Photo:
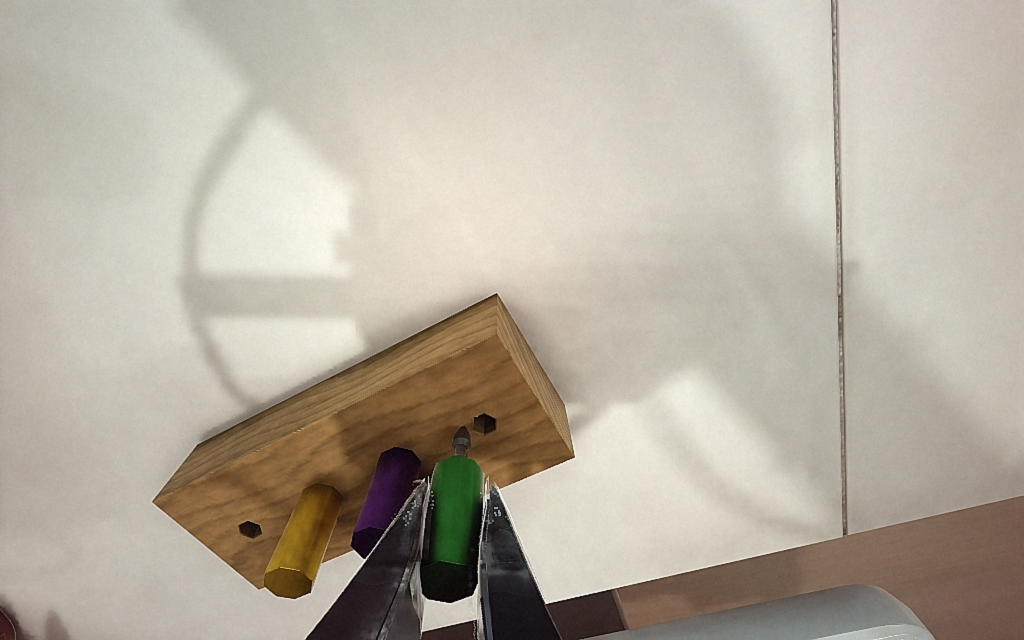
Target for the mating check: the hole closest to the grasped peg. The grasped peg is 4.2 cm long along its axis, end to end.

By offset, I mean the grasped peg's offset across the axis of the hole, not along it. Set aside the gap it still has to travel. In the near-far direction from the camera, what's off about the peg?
It's too near the camera.

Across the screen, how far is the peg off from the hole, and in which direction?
5.2 mm to the left

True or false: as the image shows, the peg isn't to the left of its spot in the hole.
False
